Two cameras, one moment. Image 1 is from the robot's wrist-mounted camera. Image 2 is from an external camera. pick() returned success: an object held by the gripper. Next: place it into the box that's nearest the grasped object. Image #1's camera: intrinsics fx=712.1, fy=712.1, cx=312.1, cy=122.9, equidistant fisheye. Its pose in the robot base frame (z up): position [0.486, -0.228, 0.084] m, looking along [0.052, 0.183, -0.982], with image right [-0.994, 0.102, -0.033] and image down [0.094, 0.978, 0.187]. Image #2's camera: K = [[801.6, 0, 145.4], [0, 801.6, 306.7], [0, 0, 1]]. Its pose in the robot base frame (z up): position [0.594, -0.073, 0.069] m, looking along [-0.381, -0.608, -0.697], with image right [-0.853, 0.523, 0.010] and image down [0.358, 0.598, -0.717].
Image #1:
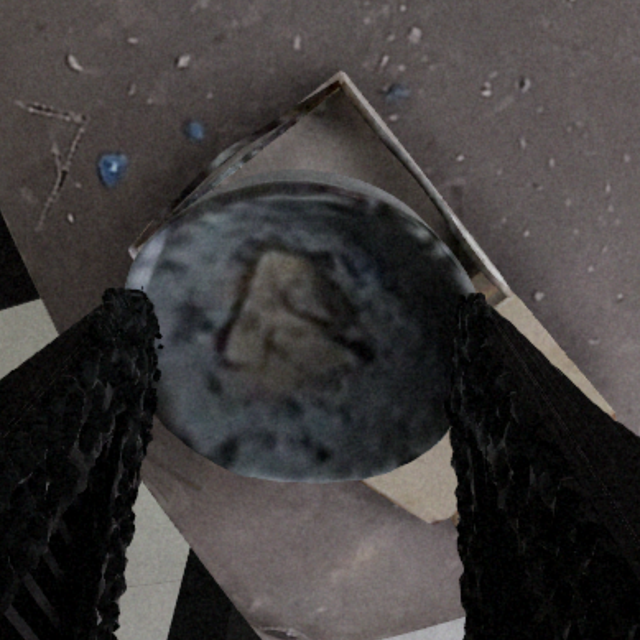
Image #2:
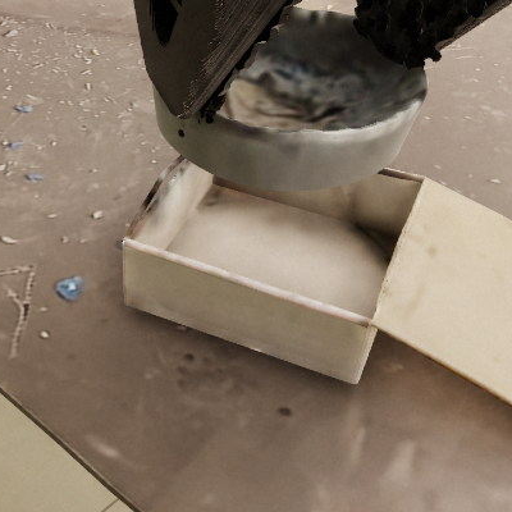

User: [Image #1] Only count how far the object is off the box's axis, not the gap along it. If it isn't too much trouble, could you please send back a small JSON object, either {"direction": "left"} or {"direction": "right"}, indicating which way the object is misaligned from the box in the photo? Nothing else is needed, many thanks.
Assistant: {"direction": "left"}
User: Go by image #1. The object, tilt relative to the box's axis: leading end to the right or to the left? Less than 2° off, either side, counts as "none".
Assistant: none
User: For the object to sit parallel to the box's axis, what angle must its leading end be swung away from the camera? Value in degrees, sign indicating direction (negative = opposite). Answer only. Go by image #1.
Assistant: 0.9
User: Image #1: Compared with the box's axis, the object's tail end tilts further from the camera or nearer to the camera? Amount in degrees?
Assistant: further, 0.9°
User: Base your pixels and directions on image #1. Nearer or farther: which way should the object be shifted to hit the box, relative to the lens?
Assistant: Farther
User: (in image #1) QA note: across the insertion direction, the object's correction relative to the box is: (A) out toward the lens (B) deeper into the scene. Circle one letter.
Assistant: B
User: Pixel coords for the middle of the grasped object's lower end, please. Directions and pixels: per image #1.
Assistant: x=301, y=313
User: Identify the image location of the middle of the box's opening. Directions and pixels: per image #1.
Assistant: x=321, y=279
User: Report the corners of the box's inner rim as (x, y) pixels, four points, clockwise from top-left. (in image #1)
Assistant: x=131, y=251, x=341, y=86, x=509, y=299, x=303, y=436
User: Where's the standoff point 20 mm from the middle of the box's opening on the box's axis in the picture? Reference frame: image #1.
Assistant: x=318, y=329
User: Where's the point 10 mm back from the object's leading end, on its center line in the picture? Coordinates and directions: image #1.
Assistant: x=298, y=345
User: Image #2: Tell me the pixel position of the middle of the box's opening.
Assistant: x=283, y=209
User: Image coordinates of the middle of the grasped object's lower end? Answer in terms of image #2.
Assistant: x=277, y=124
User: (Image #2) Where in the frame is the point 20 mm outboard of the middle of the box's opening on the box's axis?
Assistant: x=296, y=129
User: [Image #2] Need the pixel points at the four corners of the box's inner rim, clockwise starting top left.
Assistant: x=216, y=126, x=426, y=180, x=371, y=319, x=125, y=241
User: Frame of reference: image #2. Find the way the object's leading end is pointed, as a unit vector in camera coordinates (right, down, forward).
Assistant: [-0.03, 0.71, 0.70]
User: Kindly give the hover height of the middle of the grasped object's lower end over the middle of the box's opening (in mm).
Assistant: 20 mm
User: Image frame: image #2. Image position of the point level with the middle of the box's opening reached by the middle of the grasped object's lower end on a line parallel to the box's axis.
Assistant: x=265, y=205
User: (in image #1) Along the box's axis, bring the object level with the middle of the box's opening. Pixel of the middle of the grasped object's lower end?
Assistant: x=306, y=265
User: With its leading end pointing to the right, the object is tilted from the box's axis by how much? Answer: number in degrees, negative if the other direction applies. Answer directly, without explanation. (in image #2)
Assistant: -1.1
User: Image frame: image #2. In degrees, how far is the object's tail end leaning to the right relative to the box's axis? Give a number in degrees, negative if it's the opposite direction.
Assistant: 1.1
